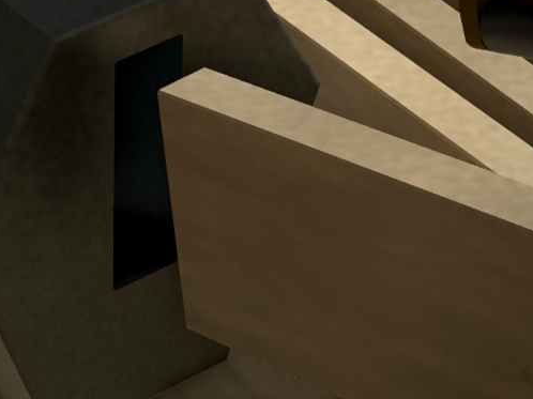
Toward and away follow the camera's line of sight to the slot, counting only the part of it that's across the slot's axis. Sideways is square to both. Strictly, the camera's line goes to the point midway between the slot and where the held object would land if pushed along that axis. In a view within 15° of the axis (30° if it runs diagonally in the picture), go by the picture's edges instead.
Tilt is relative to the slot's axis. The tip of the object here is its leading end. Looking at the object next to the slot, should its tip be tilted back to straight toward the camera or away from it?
Its tip should be tilted back toward the camera.

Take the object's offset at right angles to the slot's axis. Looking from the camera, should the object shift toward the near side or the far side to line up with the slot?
Near side

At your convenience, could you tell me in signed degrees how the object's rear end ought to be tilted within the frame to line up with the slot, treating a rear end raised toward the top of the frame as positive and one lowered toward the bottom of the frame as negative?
-11°

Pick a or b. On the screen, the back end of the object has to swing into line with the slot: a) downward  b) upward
a

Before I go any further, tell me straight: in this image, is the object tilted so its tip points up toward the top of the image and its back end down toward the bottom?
No
